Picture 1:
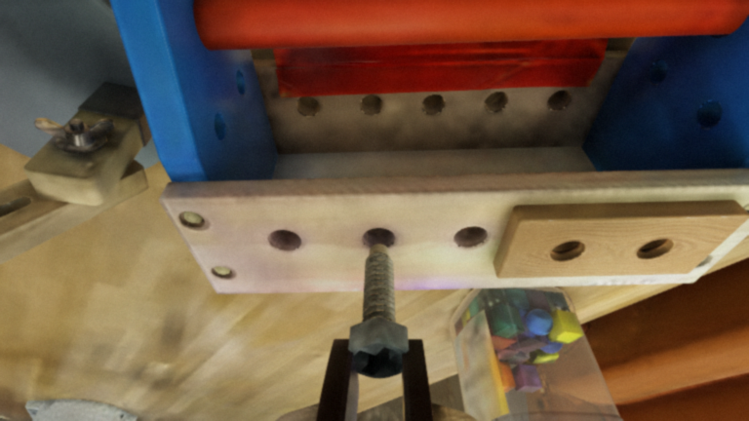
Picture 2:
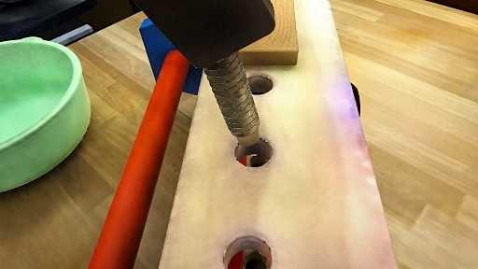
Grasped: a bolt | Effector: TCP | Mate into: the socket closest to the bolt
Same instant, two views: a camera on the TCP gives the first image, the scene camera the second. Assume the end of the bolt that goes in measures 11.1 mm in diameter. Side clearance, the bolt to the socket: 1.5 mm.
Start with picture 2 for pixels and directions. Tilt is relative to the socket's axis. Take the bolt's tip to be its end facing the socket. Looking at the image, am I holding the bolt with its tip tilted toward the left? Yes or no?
No
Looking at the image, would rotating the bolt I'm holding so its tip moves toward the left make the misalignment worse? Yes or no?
No
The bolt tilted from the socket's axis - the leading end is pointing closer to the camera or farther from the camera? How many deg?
Farther, 1°
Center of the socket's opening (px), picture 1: (378, 239)
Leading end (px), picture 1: (379, 250)
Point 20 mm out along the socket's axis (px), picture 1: (379, 278)
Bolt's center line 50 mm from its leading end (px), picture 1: (378, 359)
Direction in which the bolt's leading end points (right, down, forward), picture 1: [0.02, -0.58, 0.82]
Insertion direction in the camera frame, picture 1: [-0.02, -0.73, 0.69]
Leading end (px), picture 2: (249, 138)
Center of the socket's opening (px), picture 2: (253, 151)
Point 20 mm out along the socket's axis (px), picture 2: (252, 114)
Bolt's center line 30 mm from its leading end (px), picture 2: (226, 75)
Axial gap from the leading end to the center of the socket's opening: 0.0075 m
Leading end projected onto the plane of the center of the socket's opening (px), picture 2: (249, 151)
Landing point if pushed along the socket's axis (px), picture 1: (378, 236)
